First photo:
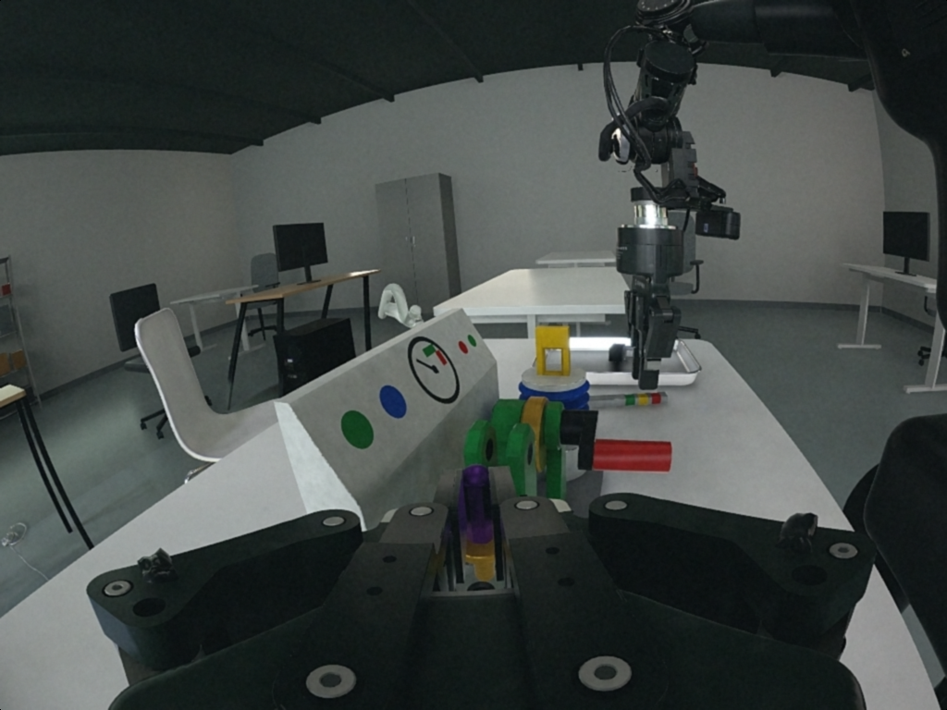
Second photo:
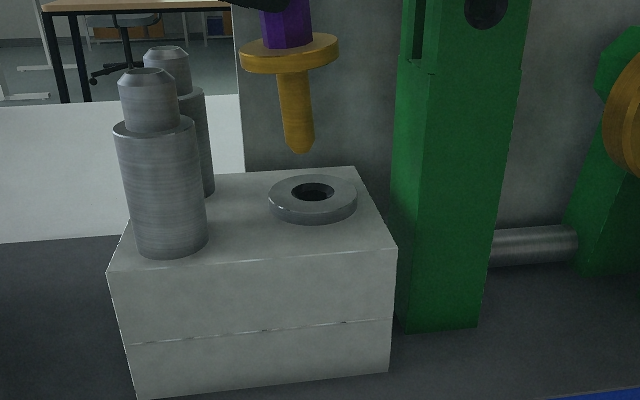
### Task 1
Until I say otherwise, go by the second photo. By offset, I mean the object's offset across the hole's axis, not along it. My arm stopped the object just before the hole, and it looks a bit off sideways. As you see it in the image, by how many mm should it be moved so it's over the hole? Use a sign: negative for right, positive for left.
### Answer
-2.8 mm
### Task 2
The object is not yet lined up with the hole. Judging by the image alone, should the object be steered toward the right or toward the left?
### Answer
Toward the right
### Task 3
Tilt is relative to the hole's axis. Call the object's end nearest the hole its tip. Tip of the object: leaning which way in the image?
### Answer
Right
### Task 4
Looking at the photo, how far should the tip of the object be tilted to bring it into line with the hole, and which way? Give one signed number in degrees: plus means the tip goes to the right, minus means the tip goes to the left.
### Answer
-5°
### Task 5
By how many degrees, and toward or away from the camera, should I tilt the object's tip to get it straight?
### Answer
3 degrees, toward the camera.
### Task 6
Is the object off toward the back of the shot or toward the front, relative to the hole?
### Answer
Toward the front
